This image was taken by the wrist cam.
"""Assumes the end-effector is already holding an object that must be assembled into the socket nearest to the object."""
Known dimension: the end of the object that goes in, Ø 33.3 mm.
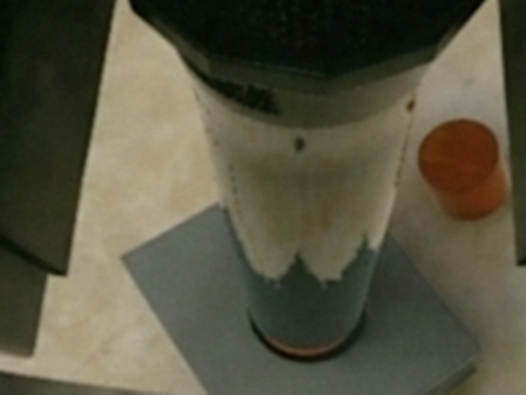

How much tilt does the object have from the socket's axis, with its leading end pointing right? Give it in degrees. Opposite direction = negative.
-1

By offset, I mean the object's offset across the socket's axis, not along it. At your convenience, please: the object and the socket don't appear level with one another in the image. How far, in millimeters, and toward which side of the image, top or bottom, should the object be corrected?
Toward the top, 1.6 mm

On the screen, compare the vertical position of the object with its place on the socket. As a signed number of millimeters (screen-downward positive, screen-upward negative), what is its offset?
+1.6 mm

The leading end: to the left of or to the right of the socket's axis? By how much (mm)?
0.7 mm left

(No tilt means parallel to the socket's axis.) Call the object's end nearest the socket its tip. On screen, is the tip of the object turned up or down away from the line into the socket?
down

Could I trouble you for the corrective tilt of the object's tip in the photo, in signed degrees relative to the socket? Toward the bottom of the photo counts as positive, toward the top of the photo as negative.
-3°
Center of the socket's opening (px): [308, 306]
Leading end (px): [305, 306]
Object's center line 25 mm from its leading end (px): [305, 286]

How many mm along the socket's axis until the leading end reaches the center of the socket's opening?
Can't tell exactly from nearly end-on: about 0 to 30 mm. A look from the side would settle it.
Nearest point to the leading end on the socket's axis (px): [307, 301]
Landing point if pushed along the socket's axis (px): [306, 311]
